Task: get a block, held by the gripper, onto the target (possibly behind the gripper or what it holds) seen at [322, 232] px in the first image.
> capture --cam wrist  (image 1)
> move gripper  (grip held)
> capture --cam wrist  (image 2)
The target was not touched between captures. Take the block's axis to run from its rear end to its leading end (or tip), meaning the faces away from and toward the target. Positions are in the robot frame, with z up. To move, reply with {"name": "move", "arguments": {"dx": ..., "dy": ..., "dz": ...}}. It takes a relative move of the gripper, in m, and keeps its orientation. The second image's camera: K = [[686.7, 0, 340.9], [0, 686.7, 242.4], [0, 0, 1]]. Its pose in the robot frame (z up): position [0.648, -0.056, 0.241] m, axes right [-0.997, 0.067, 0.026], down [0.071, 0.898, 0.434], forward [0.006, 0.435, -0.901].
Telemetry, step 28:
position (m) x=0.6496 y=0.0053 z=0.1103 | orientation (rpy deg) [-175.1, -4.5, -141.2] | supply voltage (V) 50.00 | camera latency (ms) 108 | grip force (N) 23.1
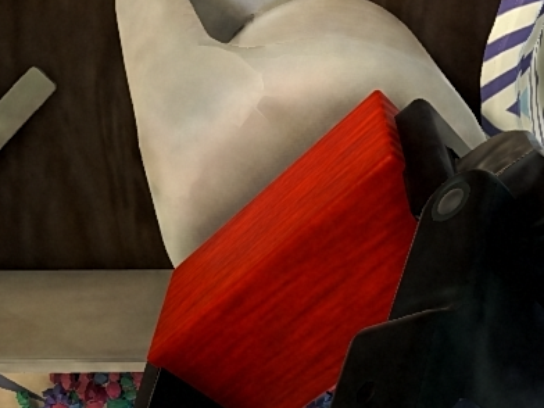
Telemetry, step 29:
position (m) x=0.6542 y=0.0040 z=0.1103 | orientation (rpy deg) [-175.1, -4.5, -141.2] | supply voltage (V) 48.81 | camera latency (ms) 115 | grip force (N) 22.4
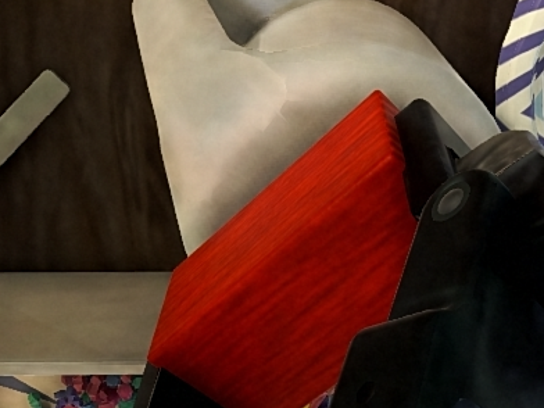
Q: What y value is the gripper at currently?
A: 0.0040 m
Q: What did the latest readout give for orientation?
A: [-175.1, -4.5, -141.2]
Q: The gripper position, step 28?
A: x=0.6496 y=0.0053 z=0.1103
